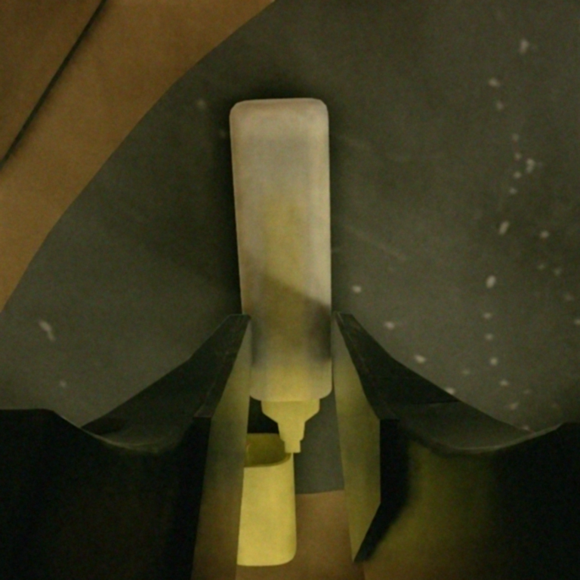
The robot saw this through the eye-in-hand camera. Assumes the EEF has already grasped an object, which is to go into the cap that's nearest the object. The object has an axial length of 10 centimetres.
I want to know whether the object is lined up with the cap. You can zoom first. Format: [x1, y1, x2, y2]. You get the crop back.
[110, 290, 370, 550]
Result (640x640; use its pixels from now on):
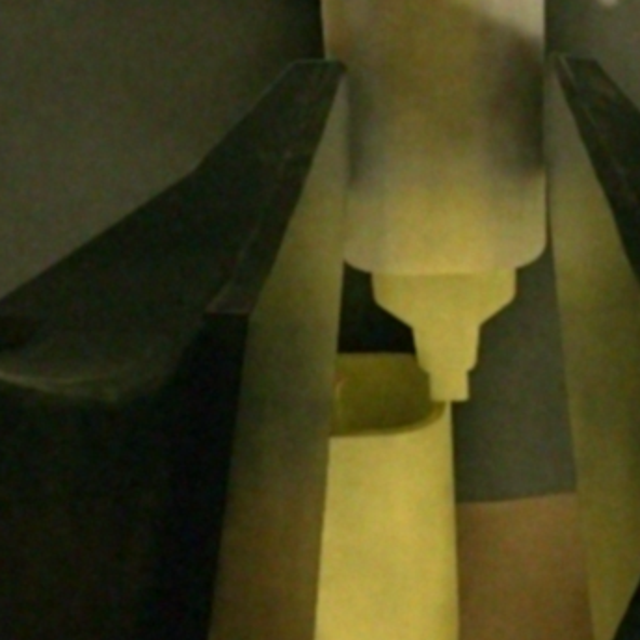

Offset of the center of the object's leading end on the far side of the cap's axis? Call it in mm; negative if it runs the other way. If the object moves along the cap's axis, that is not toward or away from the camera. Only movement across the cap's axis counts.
-3.8

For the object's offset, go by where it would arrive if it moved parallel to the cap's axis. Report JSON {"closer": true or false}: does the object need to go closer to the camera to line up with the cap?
{"closer": false}
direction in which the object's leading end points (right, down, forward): [0.03, 0.92, 0.39]

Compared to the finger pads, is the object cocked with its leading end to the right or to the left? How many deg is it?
1° right
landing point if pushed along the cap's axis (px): (449,405)
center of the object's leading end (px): (449,397)
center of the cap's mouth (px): (353,393)
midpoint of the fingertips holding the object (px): (436,47)
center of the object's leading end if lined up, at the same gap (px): (352,384)
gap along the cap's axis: 1.3 mm
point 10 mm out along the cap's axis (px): (348,327)
